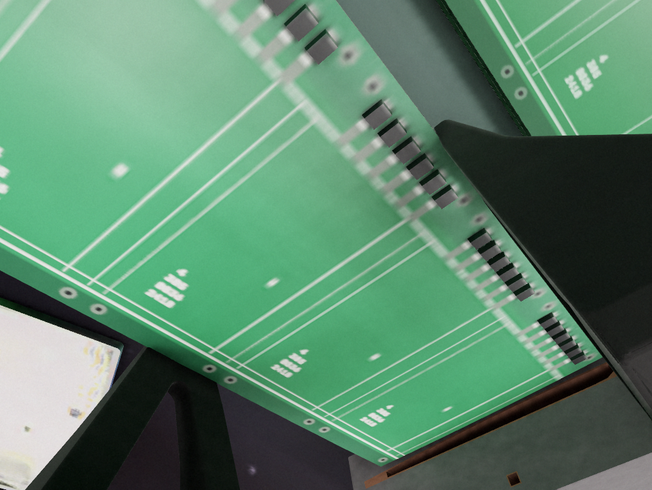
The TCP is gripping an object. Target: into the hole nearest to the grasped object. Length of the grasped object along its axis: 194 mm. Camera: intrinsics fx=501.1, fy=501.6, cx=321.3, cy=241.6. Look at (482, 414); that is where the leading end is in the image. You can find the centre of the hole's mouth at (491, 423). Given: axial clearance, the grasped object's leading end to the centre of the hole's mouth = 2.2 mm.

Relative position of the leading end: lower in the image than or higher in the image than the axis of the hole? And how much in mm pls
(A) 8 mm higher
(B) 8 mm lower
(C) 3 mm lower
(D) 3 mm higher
D
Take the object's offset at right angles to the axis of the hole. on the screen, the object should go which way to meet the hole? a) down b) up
a
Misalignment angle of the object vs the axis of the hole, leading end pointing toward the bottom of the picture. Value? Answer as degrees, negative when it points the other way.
1
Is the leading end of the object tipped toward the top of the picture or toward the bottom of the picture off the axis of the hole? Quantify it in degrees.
Down, 1 degree
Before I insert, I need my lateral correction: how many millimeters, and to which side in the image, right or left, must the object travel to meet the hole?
1 mm, right
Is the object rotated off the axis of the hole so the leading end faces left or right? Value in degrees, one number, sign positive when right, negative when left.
0
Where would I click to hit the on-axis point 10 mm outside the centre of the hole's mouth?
(477, 413)
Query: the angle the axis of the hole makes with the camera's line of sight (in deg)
29 degrees
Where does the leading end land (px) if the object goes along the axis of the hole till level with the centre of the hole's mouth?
(485, 417)
